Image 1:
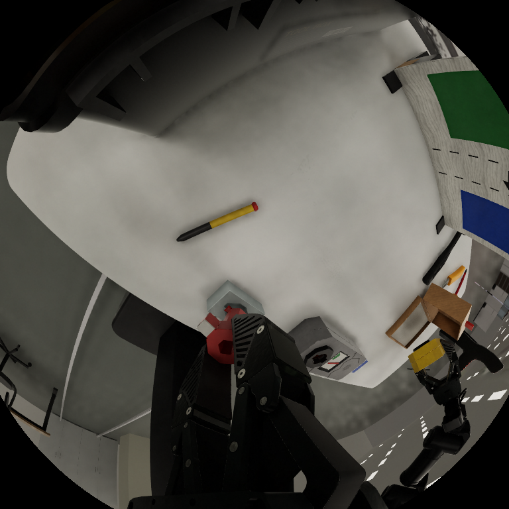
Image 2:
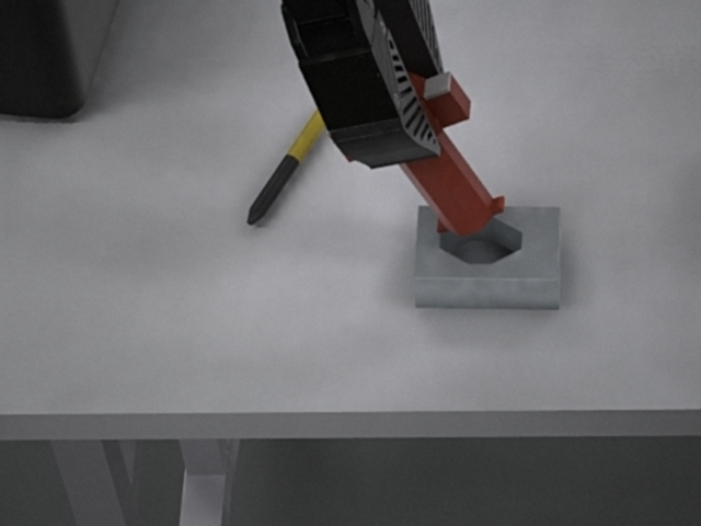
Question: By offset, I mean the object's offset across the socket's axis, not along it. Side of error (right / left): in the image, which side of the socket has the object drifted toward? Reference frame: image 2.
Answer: Left

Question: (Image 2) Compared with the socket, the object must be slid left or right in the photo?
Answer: Right

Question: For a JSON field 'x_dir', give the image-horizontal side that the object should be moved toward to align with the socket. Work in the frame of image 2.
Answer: right

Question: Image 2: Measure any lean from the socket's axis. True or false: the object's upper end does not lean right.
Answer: true

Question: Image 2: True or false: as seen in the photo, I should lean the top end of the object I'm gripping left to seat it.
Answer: False

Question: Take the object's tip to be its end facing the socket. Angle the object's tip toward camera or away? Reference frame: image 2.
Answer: away

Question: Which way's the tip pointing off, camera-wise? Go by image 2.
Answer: Toward the camera.

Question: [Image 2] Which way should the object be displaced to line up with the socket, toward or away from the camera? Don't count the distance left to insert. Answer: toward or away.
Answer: toward
